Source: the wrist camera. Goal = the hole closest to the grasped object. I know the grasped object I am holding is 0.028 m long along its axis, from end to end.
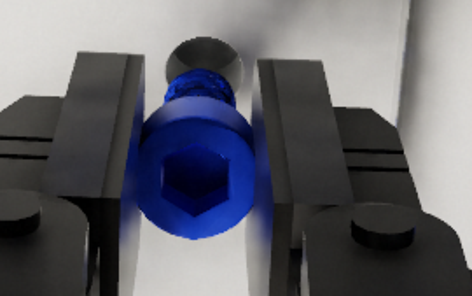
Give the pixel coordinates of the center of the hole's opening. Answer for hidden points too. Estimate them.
[204, 72]
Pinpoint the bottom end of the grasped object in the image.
[199, 101]
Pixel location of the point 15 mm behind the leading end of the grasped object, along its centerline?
[197, 140]
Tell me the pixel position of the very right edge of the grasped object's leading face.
[235, 104]
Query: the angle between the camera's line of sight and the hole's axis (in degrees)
28
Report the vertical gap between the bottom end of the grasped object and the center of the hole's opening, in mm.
3
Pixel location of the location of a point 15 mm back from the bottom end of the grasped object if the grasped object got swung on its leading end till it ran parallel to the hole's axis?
[196, 169]
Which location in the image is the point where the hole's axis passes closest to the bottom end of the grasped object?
[203, 85]
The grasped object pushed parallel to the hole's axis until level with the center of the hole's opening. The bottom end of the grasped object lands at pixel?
[200, 89]
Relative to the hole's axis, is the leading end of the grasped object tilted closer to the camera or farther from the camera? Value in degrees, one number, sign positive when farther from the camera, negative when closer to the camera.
13
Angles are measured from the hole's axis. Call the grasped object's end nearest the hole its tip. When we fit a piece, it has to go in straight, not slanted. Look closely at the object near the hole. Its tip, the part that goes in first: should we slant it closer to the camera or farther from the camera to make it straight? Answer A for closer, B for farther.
A
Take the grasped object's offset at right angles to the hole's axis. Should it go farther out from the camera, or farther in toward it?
Farther in toward the camera, 2 mm.
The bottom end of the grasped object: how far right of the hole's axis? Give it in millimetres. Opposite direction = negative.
0
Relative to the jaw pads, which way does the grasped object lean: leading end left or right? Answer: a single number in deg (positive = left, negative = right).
-1
